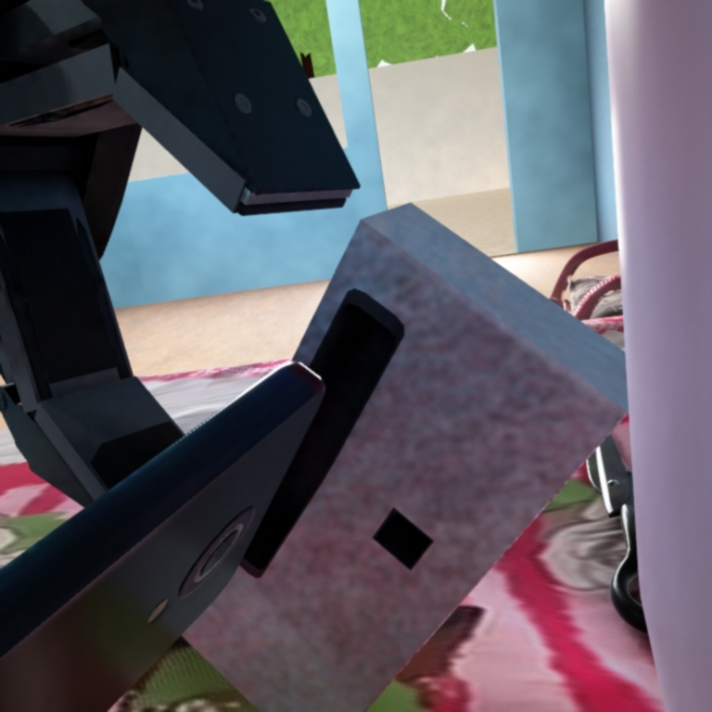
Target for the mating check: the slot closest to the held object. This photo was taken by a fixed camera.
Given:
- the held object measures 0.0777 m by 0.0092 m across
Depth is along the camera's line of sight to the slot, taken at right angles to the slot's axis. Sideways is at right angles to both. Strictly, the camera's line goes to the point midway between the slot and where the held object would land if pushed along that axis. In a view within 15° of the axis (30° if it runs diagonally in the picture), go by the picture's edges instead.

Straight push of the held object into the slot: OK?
No. Swing the held object's back end 4° toward the top of the picture and 3° toward the viewer, pivoting on its leading end. Then guide it straight in.

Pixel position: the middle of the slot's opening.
(300, 453)

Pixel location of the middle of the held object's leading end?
(263, 480)

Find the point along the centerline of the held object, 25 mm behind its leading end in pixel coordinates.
(187, 549)

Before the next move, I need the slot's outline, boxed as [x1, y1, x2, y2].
[223, 297, 403, 575]

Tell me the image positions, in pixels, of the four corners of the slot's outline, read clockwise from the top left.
(347, 297), (403, 340), (263, 575), (223, 538)

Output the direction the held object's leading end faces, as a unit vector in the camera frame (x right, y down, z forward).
[0.49, -0.40, 0.77]

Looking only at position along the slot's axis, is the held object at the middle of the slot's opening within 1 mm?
no

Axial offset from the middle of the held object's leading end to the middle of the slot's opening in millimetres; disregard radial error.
14.7 mm

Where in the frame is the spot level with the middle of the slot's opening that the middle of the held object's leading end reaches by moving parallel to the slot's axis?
(300, 452)
